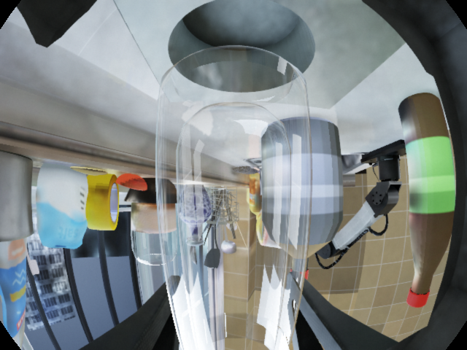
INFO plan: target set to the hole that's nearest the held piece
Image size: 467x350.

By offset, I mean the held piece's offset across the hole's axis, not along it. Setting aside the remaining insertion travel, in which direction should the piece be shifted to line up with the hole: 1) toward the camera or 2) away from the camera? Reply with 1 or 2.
1
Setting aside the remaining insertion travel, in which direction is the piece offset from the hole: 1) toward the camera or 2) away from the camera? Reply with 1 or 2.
2
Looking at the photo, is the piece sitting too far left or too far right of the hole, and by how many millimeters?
Too far left, 4 mm
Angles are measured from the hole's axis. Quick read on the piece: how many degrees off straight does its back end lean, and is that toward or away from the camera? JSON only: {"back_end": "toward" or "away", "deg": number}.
{"back_end": "away", "deg": 7}
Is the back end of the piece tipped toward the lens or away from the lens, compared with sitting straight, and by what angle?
Away from the lens, 7°
